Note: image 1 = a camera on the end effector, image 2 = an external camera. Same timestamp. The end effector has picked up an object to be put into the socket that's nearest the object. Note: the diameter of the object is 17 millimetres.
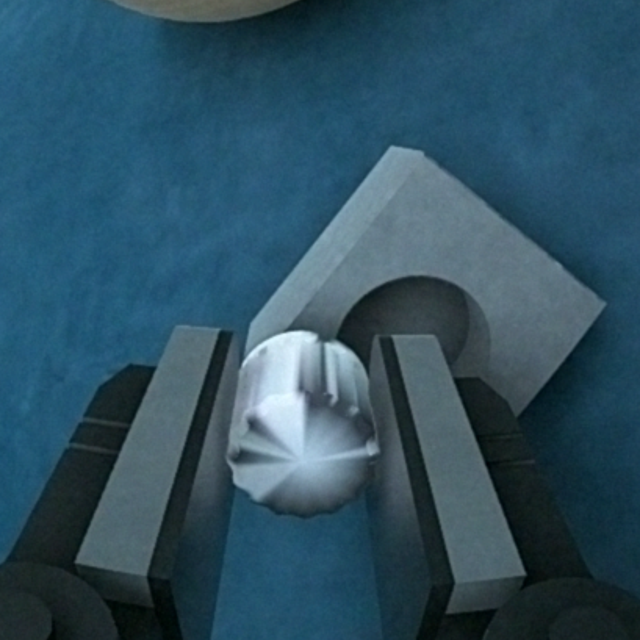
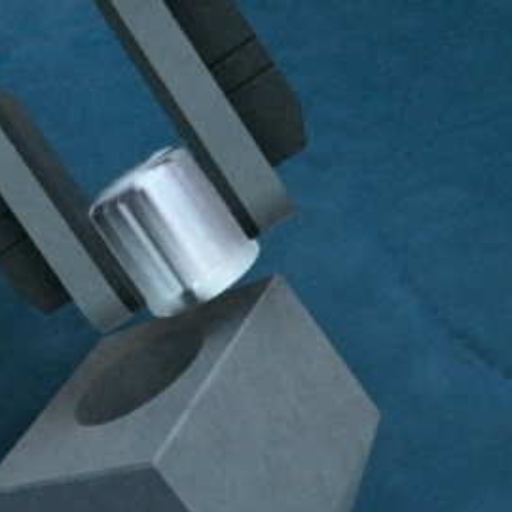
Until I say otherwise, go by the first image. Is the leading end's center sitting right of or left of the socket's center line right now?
Left
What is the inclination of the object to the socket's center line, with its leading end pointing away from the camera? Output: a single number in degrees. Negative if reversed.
+2
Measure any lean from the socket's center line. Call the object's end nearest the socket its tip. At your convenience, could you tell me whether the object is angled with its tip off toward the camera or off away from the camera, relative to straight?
Away
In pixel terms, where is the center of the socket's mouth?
[414, 352]
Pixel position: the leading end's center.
[302, 393]
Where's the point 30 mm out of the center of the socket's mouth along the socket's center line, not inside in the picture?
[476, 464]
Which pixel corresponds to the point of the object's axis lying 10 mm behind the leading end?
[302, 427]
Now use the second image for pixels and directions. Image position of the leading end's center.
[203, 278]
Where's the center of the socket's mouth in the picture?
[137, 375]
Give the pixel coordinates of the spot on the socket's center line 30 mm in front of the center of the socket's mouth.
[11, 212]
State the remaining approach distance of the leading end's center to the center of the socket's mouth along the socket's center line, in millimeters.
6 mm
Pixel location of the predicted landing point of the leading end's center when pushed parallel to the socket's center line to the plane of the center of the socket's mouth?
[226, 309]
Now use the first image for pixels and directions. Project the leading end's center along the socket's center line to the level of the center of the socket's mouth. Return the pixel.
[301, 376]
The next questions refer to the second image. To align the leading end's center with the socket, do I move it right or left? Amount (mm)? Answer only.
16 mm left
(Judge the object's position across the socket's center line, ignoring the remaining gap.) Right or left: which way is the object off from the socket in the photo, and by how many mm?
Right, 16 mm
